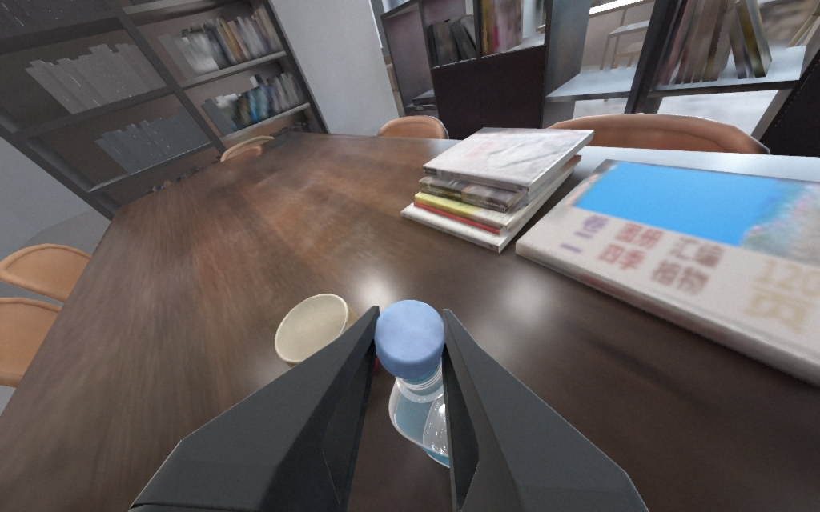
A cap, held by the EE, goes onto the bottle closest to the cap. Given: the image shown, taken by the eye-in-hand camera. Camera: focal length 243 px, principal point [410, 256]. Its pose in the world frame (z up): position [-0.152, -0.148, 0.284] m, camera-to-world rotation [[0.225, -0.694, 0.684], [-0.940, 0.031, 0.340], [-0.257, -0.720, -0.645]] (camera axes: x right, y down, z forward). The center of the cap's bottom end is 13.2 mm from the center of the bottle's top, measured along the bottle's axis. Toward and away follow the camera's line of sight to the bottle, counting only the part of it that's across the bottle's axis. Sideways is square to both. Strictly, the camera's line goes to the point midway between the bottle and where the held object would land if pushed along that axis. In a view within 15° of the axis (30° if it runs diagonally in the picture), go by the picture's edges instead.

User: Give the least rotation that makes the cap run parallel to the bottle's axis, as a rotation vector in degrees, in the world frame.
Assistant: [-16, -1, 0]

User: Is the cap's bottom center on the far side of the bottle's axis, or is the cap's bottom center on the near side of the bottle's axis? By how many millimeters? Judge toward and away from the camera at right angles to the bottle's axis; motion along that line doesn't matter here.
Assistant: 1 mm to the near side

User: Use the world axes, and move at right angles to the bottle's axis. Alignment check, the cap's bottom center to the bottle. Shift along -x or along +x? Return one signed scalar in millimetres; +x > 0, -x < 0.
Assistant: +1

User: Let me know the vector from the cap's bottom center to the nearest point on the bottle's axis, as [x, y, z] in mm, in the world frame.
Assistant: [0.6, 0.2, 0.0]

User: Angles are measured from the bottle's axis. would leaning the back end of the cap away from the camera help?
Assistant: yes

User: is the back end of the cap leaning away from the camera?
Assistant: no

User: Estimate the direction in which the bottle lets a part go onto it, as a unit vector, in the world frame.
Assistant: [0.00, 0.00, -1.00]
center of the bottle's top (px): [416, 356]
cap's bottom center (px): [409, 345]
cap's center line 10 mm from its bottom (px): [409, 334]
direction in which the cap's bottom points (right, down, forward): [-0.01, 0.71, 0.70]
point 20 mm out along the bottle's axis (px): [405, 336]
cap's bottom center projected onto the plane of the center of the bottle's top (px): [416, 357]
